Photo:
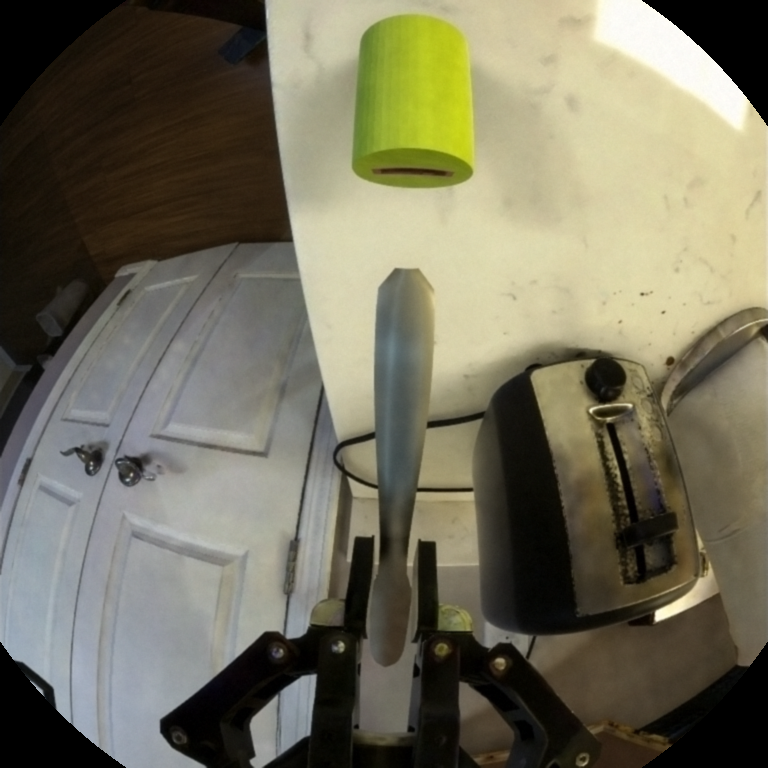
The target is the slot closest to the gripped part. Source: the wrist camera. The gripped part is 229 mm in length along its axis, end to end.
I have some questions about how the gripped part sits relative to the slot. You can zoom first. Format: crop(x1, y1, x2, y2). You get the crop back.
crop(220, 90, 640, 510)
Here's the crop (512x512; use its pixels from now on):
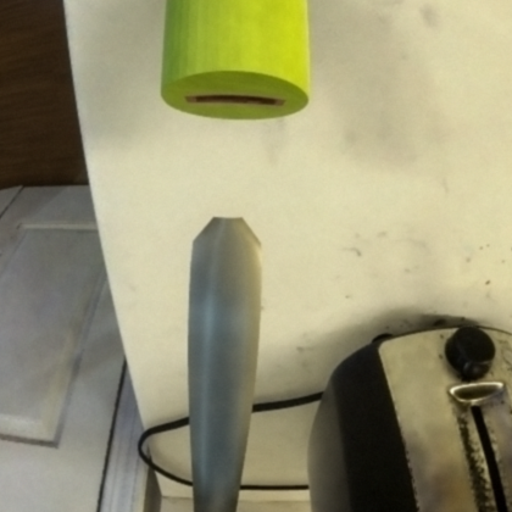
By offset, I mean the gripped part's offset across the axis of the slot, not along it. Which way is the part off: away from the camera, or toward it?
away
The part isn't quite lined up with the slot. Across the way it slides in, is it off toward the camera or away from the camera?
away
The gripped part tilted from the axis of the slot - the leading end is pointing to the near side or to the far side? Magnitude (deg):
0.8° to the far side
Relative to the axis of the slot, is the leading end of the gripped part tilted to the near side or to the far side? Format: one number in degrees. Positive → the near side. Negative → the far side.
-0.8
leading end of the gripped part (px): [228, 216]
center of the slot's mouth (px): [235, 99]
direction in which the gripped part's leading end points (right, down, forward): [0.02, -0.96, -0.29]
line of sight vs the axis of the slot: 69.4°
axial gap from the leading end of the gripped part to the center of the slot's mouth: 0.0285 m
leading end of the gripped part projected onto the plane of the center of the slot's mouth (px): [231, 102]
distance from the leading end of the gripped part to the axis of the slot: 0.0025 m
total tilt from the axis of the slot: 0.9°
